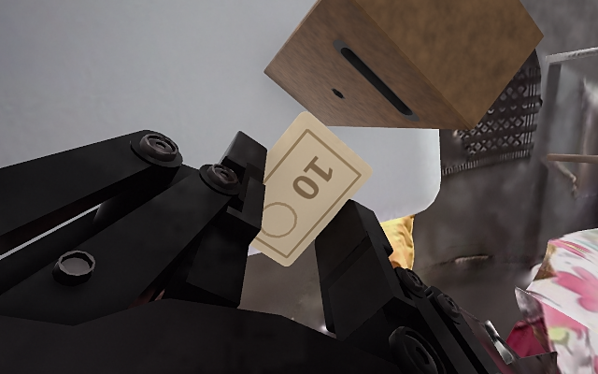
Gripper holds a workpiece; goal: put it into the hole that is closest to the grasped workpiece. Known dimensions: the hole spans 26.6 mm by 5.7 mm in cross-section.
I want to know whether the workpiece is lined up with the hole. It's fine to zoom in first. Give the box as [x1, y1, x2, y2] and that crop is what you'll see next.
[228, 4, 598, 374]
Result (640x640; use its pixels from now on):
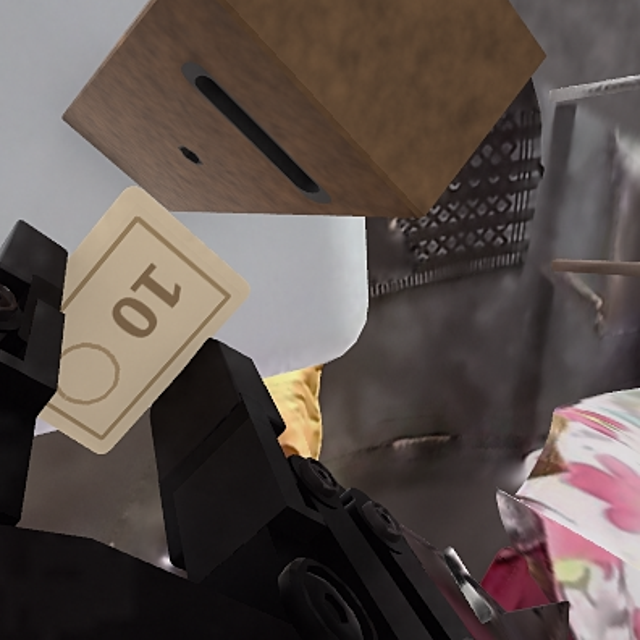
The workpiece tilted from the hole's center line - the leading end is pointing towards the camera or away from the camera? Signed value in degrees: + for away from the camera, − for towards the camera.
-8
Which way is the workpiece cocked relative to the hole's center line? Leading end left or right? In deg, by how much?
4 deg right
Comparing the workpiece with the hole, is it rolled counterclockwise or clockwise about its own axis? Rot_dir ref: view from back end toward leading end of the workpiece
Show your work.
Across its leading end, its midline runs from (133, 181) to (252, 286)
Matched to the hole, that would run from (133, 181) to (253, 287)
So it's rolled about 2° clockwise
=> clockwise
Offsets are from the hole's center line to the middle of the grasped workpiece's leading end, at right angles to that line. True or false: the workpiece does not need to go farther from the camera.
False
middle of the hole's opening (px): (258, 138)
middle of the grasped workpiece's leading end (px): (196, 236)
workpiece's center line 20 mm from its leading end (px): (112, 334)
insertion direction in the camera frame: [0.60, -0.80, -0.02]
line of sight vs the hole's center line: 67 deg
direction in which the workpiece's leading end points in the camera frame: [0.64, -0.75, -0.16]
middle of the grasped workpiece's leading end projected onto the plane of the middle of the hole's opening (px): (270, 138)
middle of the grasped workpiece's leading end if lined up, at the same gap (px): (187, 233)
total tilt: 9 deg
